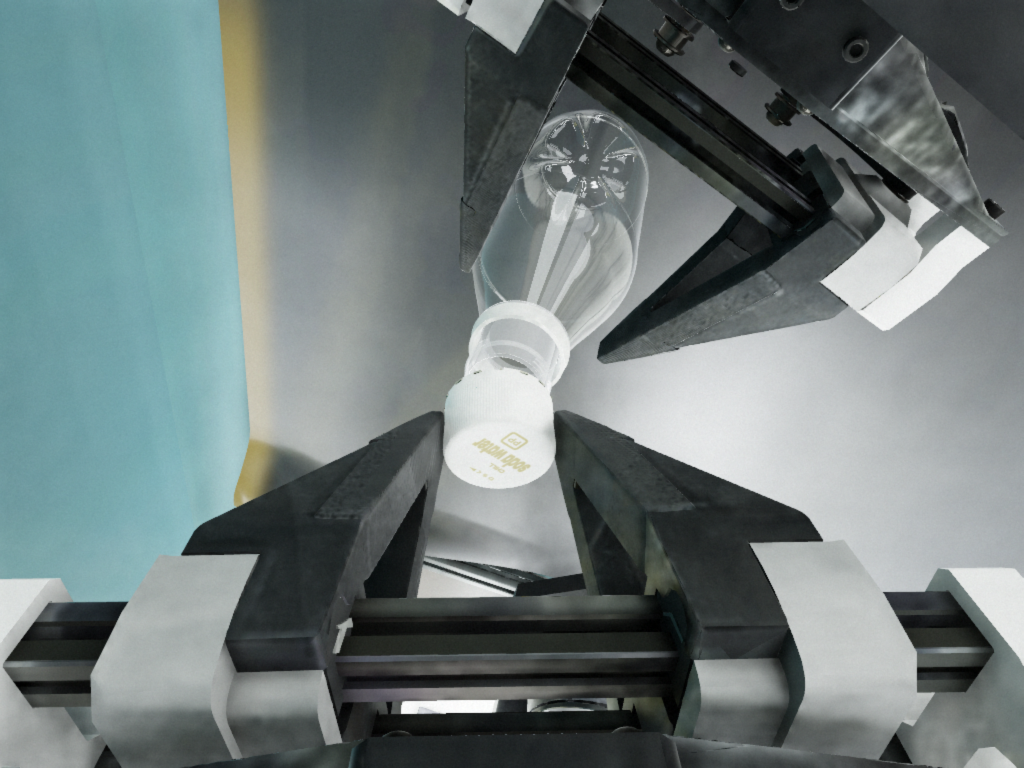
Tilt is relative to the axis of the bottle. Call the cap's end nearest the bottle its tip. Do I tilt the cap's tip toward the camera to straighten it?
No.
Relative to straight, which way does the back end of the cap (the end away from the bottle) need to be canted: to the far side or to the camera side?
Camera side
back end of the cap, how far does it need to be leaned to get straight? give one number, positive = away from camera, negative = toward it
-2.2°
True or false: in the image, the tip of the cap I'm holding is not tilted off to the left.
False
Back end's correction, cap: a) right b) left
b
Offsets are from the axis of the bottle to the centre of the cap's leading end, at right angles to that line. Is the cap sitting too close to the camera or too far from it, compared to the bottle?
Too far
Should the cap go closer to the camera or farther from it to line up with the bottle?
Closer
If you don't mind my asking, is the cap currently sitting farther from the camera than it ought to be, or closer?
farther
